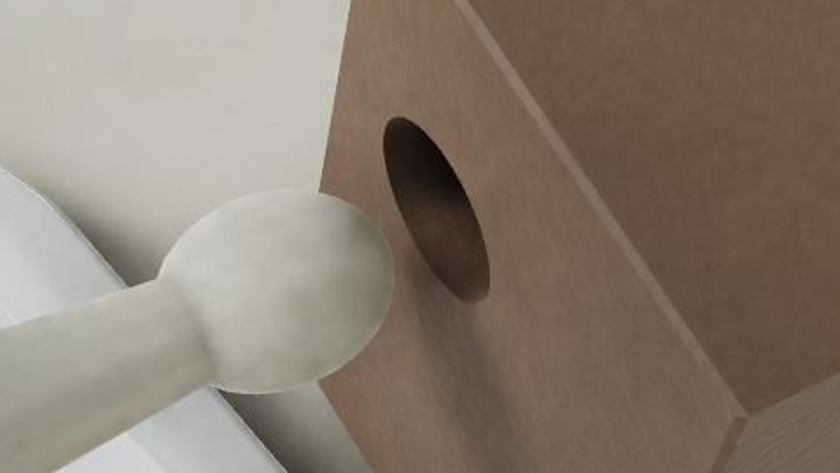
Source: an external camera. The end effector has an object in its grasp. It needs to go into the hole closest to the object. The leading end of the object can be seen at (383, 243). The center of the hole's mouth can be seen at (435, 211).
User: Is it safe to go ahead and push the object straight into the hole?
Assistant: No. Move the object 0.7 mm up in the image and 5.5 mm towards the camera. Then push it straight in.
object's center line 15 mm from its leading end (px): (207, 320)
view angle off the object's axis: 71.1 degrees
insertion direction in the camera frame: [0.76, -0.38, 0.53]
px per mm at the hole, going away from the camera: 4.4
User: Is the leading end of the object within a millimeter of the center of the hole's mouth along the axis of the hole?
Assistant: no
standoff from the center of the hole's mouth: 3.1 mm
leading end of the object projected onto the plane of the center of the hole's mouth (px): (417, 228)
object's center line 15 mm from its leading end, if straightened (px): (206, 319)
